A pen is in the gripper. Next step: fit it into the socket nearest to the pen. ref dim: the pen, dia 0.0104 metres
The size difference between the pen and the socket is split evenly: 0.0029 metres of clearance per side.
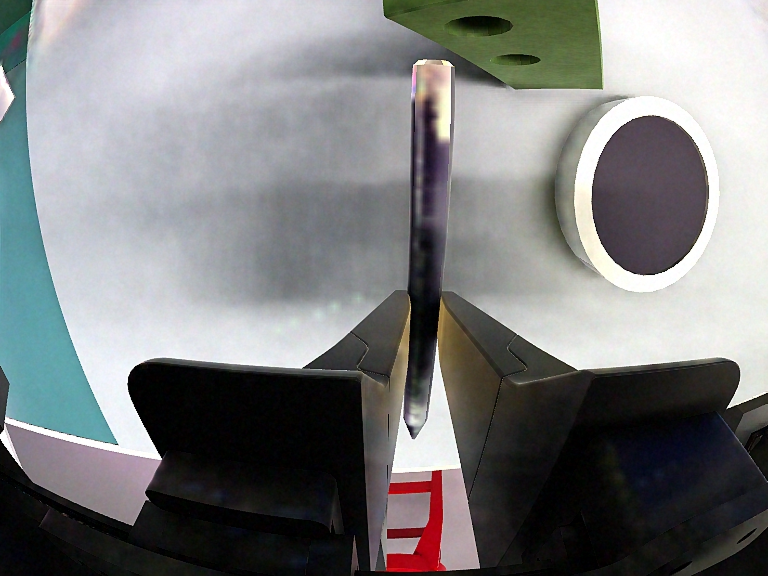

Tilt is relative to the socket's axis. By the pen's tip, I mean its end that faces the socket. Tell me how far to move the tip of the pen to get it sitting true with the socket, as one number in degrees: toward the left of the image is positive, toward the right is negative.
6°
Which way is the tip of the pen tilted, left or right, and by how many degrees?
Right, 6 degrees
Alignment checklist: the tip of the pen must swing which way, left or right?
left
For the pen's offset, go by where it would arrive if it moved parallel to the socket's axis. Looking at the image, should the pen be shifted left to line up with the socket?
No
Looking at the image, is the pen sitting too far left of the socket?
Yes
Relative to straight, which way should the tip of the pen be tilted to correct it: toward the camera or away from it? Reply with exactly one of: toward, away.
away
